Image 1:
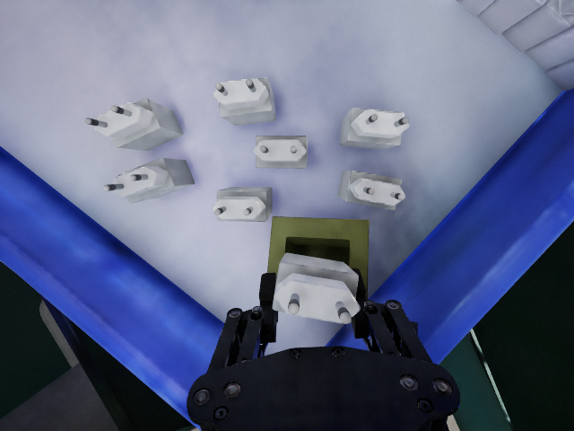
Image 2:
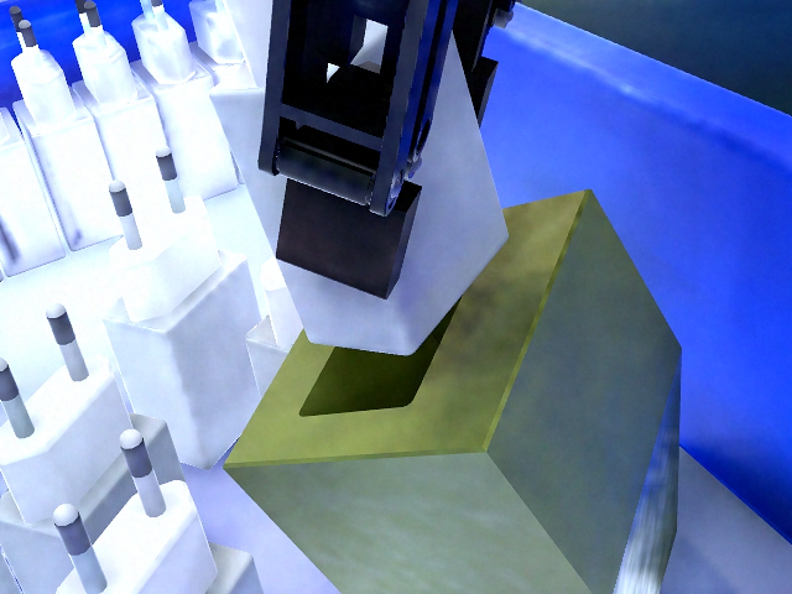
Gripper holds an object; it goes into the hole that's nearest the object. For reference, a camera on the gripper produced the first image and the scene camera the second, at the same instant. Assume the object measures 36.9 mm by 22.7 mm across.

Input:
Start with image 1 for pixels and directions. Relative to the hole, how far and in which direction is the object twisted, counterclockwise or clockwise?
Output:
It's twisted 6° clockwise.
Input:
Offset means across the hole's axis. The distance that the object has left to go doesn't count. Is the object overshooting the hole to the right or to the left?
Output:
left
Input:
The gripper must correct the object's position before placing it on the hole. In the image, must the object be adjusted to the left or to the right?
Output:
To the right
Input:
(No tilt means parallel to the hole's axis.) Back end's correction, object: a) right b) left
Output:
b
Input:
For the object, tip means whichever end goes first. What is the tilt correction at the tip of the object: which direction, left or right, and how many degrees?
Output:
Right, 8°
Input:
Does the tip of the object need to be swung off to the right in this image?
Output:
Yes.
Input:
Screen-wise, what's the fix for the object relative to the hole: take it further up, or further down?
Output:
Take it further up on the screen.
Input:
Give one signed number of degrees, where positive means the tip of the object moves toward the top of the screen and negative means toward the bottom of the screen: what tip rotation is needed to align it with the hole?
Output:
-12
